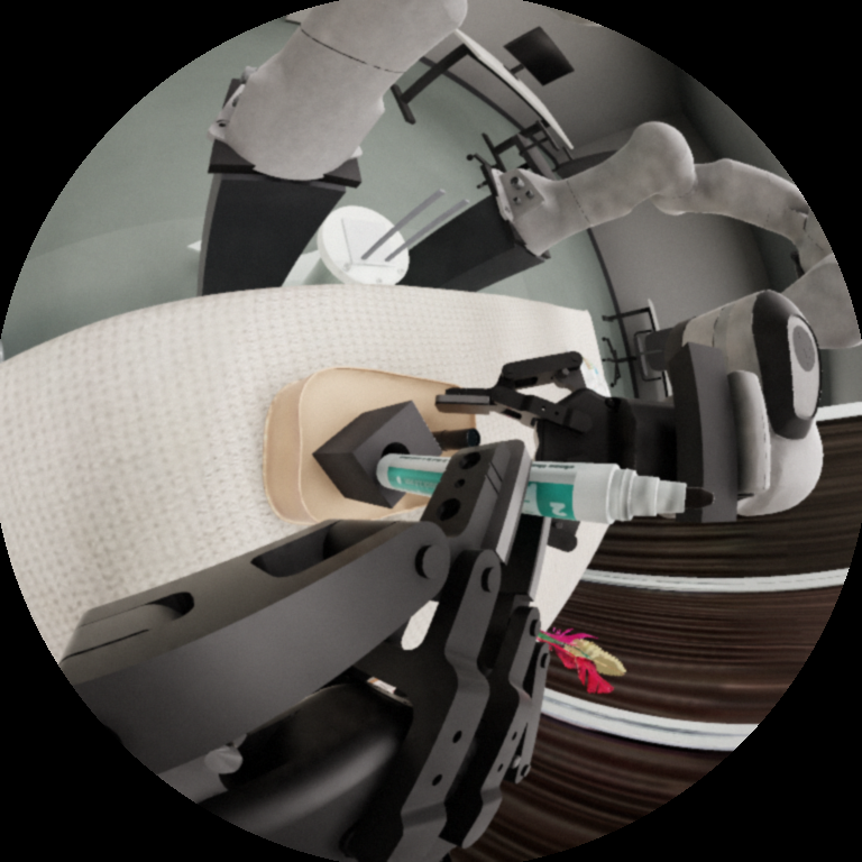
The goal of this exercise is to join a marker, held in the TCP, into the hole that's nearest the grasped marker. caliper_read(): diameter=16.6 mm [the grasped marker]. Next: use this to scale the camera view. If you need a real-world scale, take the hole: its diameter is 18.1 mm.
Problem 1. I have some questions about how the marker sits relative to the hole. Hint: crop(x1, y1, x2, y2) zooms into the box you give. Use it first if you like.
crop(360, 400, 480, 520)
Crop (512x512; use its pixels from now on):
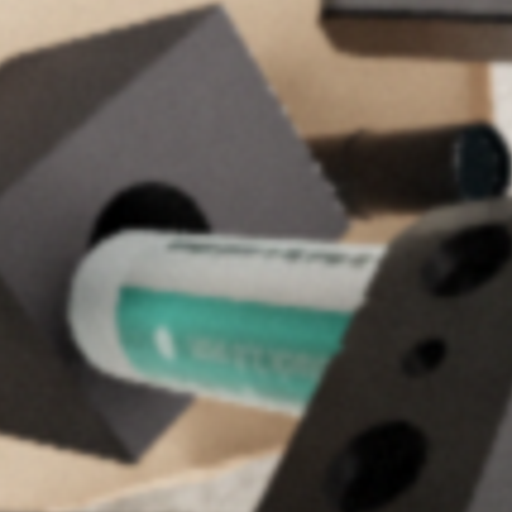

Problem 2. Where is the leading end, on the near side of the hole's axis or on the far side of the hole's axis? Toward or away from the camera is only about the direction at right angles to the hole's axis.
Near side

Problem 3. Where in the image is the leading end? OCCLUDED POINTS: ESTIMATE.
[130, 304]

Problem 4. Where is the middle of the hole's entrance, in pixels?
[154, 260]

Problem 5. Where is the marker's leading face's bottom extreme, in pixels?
[127, 377]

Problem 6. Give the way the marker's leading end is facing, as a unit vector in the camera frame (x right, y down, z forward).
[-0.66, 0.03, 0.75]

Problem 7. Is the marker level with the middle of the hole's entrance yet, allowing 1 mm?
Yes

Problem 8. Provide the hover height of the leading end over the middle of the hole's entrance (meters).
0.0008

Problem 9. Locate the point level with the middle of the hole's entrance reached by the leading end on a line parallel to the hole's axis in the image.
[126, 304]
